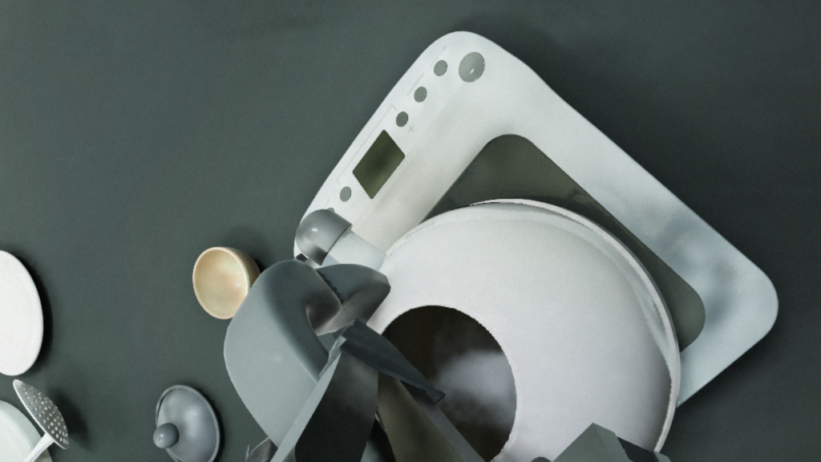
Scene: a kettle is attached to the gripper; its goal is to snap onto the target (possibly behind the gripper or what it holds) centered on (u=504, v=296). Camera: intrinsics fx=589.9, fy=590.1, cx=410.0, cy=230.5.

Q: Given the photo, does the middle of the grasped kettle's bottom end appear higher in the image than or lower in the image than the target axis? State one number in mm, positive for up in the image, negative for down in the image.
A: -20

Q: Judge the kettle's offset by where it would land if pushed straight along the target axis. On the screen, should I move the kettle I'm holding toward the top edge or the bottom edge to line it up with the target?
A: top

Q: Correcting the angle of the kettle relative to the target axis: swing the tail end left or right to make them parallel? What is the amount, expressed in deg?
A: Right, 5.3°

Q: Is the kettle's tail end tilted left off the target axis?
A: Yes

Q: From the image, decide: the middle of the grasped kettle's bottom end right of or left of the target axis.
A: Right

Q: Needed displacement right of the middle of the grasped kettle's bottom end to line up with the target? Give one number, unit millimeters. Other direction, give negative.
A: -9

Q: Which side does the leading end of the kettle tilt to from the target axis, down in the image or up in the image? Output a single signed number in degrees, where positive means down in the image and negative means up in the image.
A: +5.7

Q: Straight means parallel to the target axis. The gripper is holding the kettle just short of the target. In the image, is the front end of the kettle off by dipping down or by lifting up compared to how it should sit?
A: down
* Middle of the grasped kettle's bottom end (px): (515, 352)
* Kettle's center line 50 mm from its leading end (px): (461, 377)
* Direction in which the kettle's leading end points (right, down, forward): [0.52, 0.00, 0.86]
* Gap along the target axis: 12 mm
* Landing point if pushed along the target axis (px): (523, 344)
